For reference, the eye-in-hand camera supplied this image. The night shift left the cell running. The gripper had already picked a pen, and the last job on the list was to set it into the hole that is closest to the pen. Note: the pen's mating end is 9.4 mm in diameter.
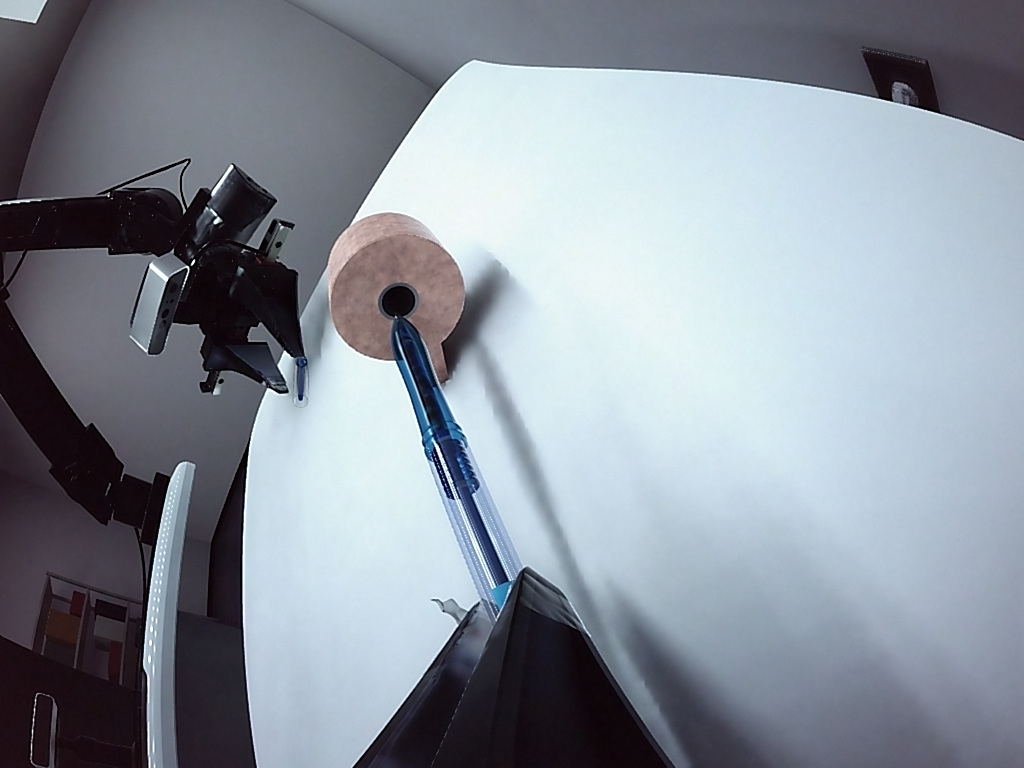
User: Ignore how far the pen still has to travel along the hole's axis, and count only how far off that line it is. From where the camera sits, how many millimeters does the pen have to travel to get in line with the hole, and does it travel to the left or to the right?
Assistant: 1.9 mm, to the right
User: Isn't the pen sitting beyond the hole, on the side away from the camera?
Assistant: Yes
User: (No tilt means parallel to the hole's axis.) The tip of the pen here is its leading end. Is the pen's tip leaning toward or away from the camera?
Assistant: It's leaning toward the camera.
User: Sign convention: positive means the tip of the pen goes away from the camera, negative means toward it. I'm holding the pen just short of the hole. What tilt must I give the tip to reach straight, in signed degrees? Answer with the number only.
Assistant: 10
